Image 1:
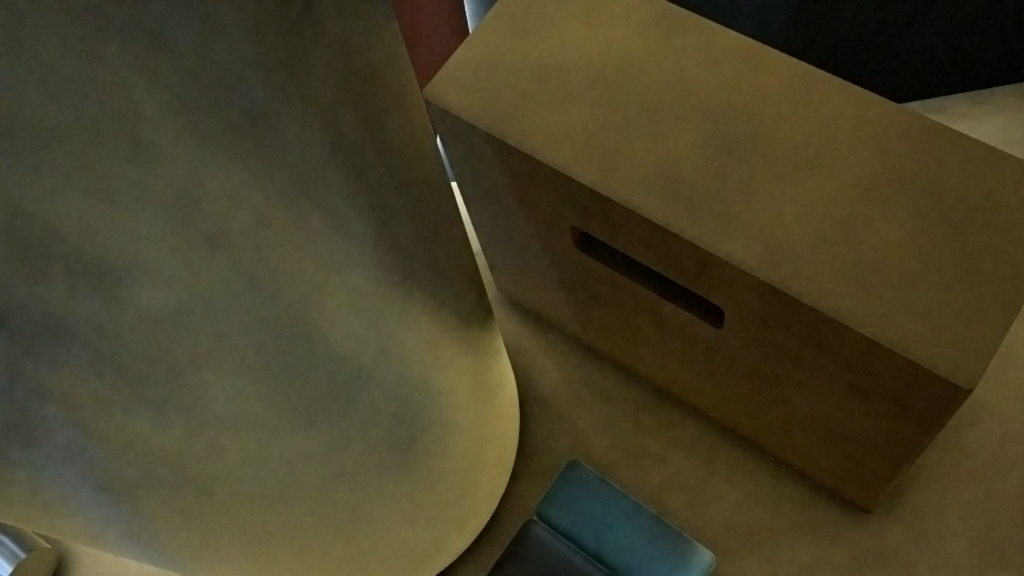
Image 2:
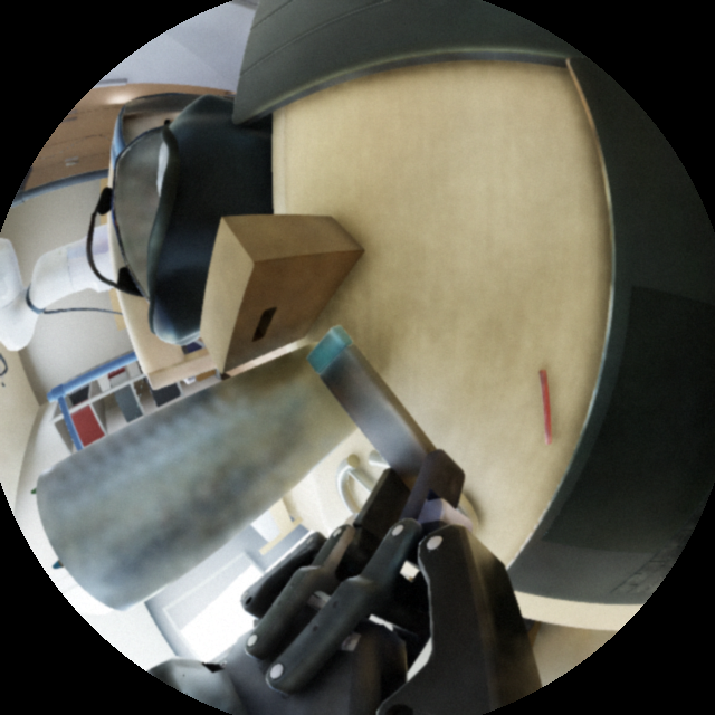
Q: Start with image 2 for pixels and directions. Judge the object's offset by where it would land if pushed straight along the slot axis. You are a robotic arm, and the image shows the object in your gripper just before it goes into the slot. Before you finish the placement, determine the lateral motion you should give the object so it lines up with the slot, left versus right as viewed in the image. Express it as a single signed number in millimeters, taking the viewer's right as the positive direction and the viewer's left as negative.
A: -19 mm

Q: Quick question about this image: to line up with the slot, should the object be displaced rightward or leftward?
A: It should be displaced leftward.

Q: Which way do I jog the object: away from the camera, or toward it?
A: away
